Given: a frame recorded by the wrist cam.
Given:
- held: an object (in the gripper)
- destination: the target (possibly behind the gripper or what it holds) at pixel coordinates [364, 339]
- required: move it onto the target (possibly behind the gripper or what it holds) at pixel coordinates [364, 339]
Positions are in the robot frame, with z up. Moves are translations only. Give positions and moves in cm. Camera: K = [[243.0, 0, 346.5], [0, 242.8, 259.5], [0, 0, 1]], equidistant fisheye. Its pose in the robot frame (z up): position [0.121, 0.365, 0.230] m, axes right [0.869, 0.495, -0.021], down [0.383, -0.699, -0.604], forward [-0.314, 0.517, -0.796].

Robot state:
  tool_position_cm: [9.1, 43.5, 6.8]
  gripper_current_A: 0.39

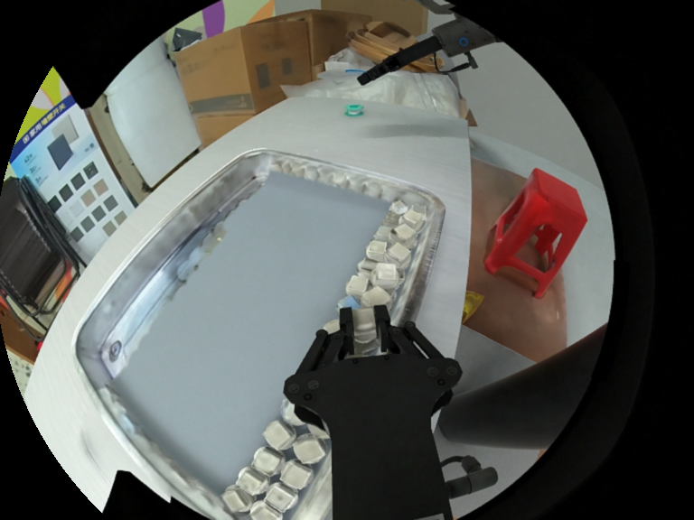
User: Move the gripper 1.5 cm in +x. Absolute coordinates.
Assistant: [10.6, 43.5, 6.8]
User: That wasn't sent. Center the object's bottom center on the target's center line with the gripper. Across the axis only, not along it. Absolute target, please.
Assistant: [9.3, 43.4, 6.8]
